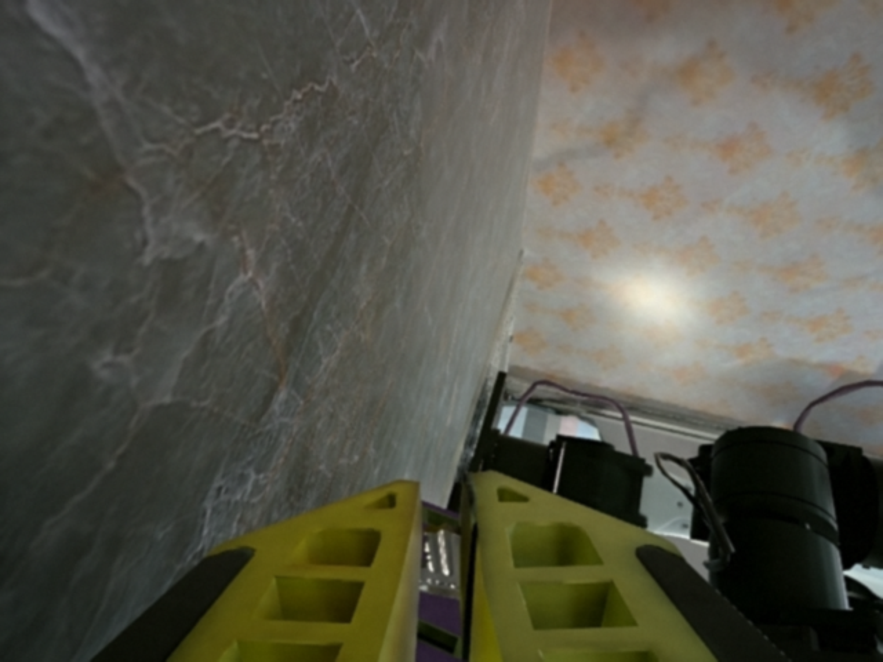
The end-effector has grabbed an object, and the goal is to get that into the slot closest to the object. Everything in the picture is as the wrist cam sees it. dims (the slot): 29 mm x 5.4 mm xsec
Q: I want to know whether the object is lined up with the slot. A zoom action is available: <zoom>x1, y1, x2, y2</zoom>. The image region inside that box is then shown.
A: <zoom>360, 422, 600, 662</zoom>
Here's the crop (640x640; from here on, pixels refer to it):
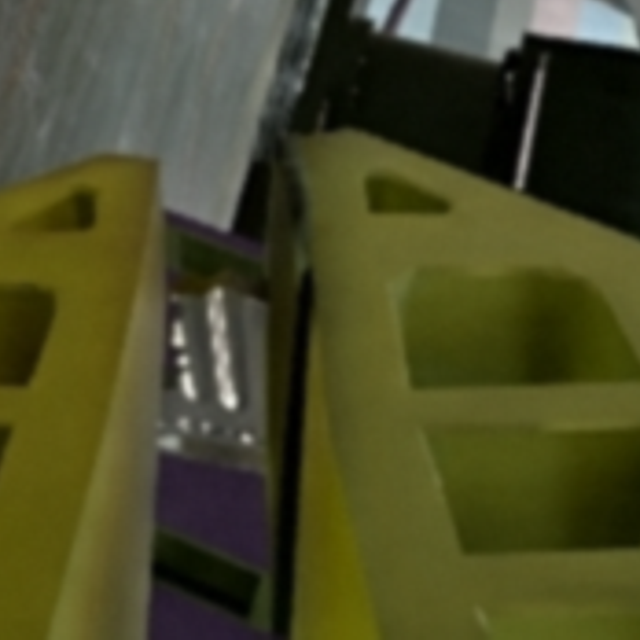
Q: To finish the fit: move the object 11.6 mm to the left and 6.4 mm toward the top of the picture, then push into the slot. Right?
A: Not yet. Tilt the object's tail end 4° toward the top of the picture, pivoting on its leading end. Roll it 12° clockwise, as seen from its tail end. Then make that move, and guide it straight in.
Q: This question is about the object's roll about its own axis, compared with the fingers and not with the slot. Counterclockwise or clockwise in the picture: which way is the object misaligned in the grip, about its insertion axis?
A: clockwise
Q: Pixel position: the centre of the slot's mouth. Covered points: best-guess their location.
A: (154, 552)
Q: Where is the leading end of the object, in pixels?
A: (238, 458)
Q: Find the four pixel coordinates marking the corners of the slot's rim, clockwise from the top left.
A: (67, 488), (262, 576), (248, 619), (49, 528)
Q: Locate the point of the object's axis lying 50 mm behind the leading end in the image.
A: (225, 285)
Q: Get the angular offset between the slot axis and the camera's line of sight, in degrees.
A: 13°
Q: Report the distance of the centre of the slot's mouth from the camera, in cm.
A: 21.2 cm
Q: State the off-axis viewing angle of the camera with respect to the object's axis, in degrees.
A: 12°
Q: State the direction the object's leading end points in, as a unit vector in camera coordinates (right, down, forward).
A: [0.03, 0.64, 0.77]
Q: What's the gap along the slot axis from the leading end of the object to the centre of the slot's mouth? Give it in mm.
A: Hard to tell when looking along the axis: probably 46 to 68 mm. A look from the side would settle it.
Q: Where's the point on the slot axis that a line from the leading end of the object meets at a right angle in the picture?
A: (121, 389)
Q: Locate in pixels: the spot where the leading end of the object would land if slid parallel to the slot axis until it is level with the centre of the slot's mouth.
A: (241, 607)
